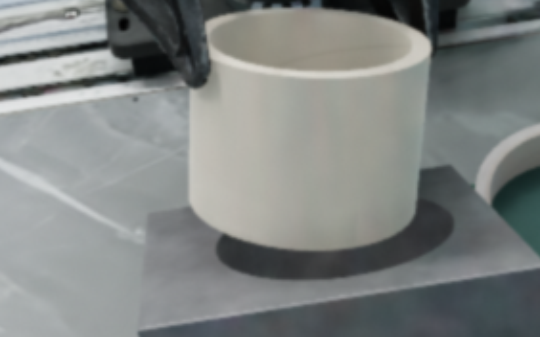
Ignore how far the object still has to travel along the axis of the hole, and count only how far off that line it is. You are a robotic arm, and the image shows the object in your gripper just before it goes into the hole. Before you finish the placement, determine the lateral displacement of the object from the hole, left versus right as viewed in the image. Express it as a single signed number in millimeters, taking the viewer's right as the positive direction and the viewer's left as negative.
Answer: -9.2 mm

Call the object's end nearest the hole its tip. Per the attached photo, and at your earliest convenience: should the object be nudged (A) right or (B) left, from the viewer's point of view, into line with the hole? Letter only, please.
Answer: A

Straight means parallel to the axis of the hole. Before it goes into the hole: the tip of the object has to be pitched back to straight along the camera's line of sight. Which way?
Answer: Toward the lens

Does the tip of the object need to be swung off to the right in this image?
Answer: Yes.

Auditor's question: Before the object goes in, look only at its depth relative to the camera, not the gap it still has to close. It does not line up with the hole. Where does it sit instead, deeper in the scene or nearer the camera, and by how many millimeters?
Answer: Deeper in the scene, 7.5 mm
